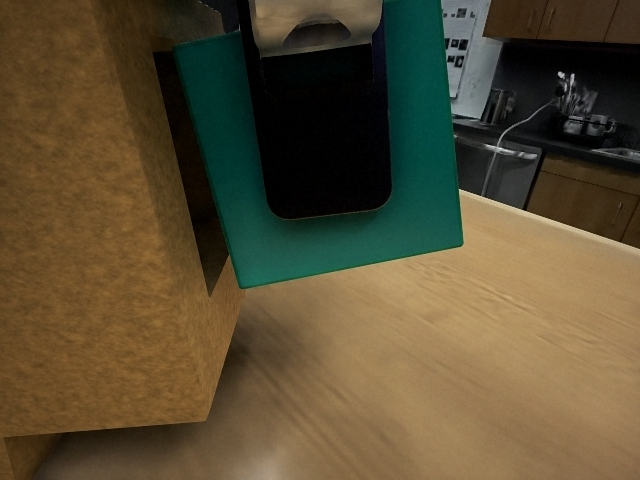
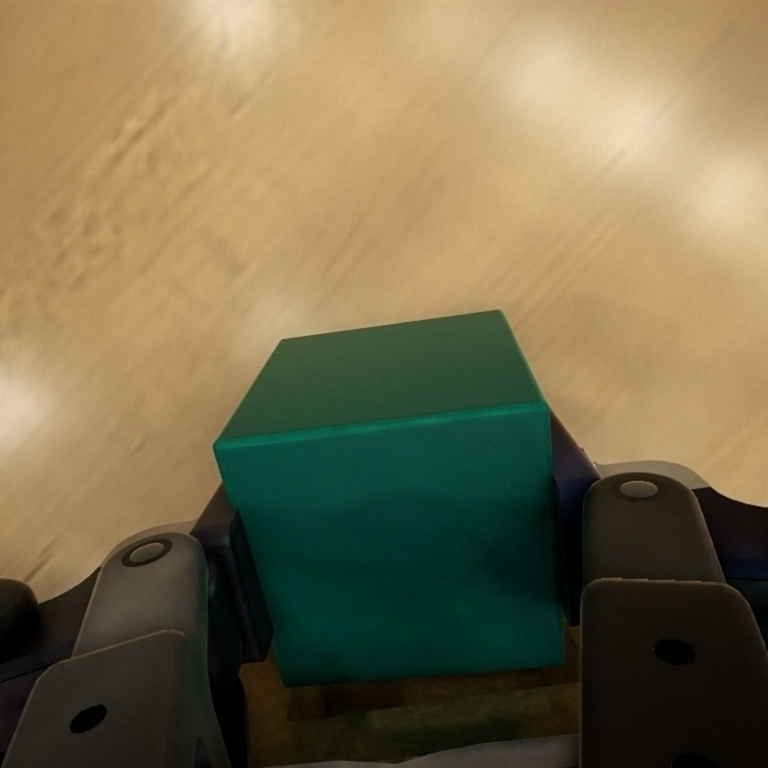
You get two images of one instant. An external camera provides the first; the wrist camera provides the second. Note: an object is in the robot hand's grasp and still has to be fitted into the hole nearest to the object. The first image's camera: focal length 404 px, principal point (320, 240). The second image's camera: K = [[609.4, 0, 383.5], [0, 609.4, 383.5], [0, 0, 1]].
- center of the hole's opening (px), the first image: (213, 156)
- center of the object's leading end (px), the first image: (230, 163)
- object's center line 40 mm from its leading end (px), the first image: (401, 128)
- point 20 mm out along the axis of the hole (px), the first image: (300, 147)
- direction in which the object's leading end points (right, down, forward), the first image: [-0.98, 0.19, 0.04]
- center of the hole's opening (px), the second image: (424, 604)
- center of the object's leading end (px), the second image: (420, 581)
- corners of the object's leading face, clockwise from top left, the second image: (322, 522), (520, 502), (567, 669), (283, 690)
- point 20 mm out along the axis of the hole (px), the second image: (412, 508)
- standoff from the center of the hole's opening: 0.0035 m
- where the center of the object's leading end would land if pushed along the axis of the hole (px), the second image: (422, 597)
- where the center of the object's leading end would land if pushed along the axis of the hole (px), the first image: (215, 165)
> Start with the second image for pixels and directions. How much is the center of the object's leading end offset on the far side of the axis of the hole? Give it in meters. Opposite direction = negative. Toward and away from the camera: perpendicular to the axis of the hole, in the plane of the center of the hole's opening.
0.0021
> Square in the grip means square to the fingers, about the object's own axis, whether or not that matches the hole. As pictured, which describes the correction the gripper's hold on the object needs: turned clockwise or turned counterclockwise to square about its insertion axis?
It needs to be turned counterclockwise.
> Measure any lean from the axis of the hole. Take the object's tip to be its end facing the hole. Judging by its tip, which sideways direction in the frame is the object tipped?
Right
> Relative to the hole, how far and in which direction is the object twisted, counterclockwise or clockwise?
It's twisted 6° clockwise.
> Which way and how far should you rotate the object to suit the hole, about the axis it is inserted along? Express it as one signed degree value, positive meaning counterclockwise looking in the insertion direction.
+6°
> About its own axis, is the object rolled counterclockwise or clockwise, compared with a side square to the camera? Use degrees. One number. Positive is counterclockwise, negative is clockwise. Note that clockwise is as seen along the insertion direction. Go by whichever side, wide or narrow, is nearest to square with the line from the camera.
-6
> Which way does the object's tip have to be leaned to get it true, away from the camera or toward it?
Toward
